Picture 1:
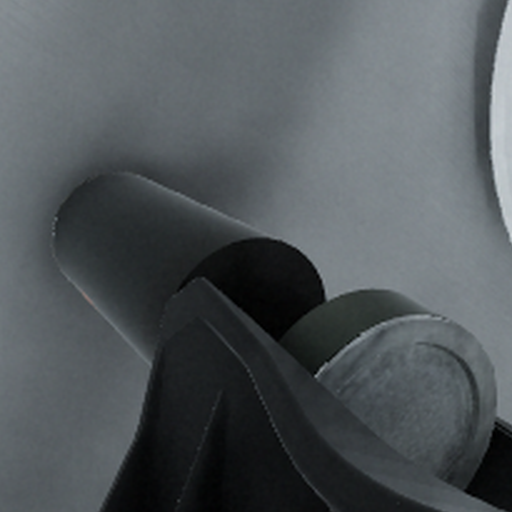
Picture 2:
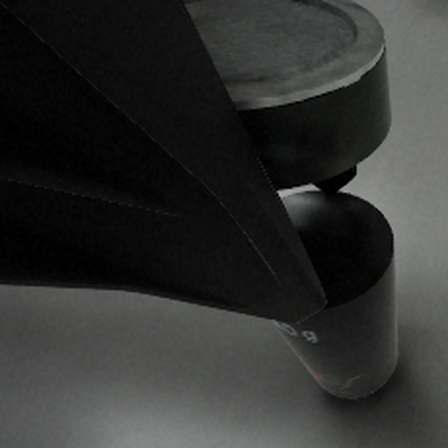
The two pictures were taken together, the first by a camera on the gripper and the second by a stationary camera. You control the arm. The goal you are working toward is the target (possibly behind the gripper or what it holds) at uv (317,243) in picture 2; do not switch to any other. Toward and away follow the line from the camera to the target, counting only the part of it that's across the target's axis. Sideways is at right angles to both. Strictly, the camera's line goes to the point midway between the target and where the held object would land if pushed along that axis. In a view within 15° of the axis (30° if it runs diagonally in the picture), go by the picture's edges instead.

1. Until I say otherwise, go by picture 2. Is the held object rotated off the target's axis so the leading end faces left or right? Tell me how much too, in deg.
right, 1.7°
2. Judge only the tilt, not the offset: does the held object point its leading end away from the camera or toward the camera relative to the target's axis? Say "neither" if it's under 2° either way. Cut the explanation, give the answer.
toward
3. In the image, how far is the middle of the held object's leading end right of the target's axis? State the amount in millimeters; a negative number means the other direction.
+0.3
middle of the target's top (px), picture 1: [249, 329]
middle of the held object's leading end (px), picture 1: [353, 401]
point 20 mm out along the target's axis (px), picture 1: [300, 365]
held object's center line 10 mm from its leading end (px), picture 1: [388, 431]
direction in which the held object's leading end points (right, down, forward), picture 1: [-0.44, -0.24, 0.86]
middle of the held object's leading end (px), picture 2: [274, 114]
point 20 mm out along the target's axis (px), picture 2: [297, 185]
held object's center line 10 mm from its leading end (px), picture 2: [250, 50]
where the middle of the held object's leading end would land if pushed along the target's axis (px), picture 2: [318, 243]
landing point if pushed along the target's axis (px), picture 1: [249, 327]
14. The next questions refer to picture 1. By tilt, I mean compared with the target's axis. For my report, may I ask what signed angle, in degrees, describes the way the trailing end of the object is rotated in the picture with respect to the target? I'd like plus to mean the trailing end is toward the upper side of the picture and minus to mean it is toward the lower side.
-3.6°
